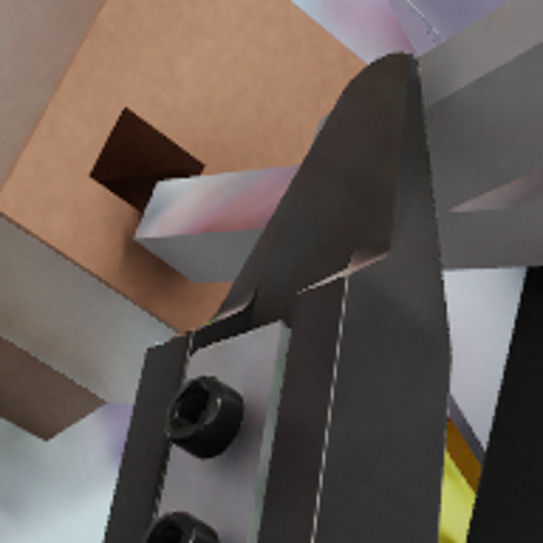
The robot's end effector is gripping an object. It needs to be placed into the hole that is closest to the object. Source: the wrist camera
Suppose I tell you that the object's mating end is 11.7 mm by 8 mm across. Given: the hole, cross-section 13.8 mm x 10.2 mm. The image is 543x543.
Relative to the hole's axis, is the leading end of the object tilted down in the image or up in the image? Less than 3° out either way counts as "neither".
neither
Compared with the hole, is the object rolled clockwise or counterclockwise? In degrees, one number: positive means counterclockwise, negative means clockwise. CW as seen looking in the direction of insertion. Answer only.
1.1
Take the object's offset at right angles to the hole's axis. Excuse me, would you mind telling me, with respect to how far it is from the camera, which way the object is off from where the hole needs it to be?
Too far from the camera
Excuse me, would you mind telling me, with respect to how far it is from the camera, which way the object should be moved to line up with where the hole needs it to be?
Nearer the camera
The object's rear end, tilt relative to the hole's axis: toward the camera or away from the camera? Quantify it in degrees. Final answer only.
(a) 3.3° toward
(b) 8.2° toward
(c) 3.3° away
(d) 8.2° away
d
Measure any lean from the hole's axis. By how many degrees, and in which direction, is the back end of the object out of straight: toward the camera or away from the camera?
8.2°, away from the camera
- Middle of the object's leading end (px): (175, 232)
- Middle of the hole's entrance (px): (148, 170)
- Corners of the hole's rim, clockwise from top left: (124, 105), (205, 165), (172, 234), (88, 175)
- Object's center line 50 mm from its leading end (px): (503, 210)
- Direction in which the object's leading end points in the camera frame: [-0.73, 0.13, 0.67]
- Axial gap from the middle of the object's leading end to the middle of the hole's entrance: 2.8 mm
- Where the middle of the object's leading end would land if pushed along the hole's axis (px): (163, 233)
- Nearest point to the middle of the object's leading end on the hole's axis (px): (160, 168)
